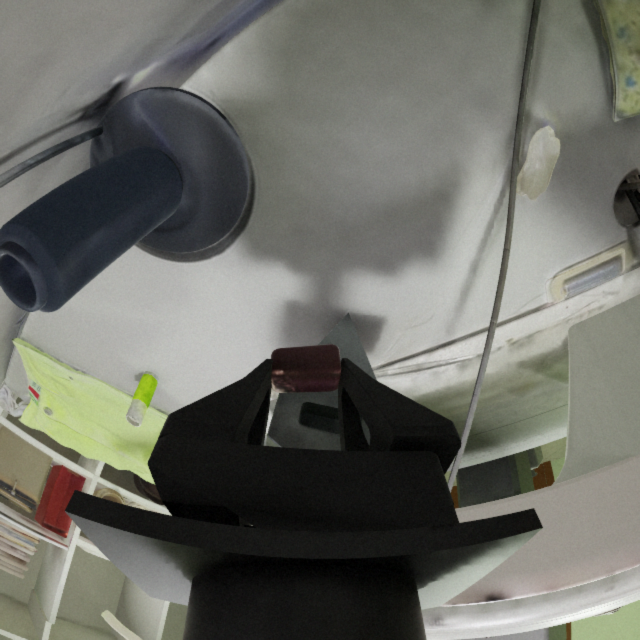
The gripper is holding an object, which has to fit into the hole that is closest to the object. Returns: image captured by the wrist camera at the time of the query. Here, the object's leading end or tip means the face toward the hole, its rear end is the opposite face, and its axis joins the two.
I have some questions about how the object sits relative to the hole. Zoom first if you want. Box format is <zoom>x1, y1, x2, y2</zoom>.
<zoom>170, 290, 400, 520</zoom>
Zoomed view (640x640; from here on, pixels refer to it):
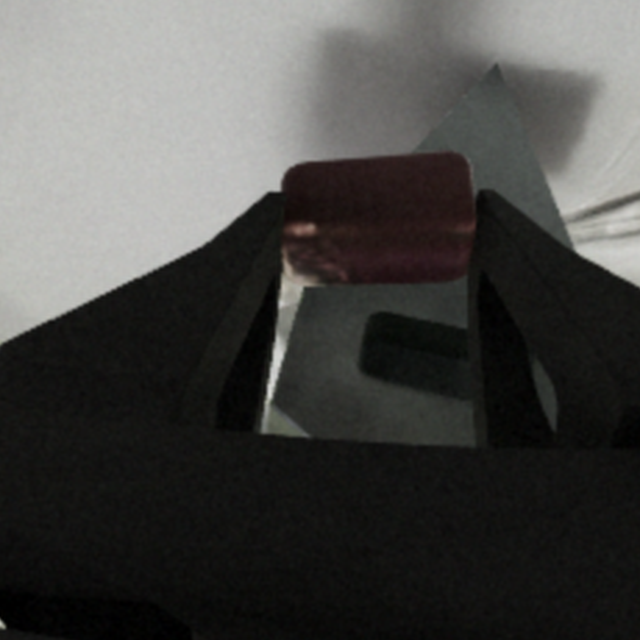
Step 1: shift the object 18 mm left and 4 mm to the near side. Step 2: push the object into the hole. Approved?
No. That move goes the wrong way. Tilt the object's rear end 8° right and 10° to the far side, pivoting on its leading end. Twist it 13° clockwise, as seen from its rear end. Move the object 18 mm right and 4 mm to the near side. Then push it straight in.
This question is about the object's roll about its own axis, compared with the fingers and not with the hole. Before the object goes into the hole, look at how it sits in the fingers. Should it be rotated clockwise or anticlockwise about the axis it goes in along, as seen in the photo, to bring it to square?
It should be rotated clockwise.
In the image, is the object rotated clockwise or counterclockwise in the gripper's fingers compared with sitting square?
counterclockwise
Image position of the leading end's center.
[376, 253]
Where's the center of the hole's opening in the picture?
[447, 360]
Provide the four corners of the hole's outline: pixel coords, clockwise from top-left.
[369, 306], [536, 342], [528, 414], [353, 376]
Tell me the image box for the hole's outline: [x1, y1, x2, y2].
[353, 306, 536, 414]
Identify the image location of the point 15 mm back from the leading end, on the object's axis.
[370, 212]
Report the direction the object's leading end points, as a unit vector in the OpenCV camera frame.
[0.03, 0.60, 0.80]
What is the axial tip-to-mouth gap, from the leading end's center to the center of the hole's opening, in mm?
22
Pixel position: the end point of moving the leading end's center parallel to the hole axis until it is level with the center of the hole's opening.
[362, 315]
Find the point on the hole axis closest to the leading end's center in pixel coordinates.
[470, 301]
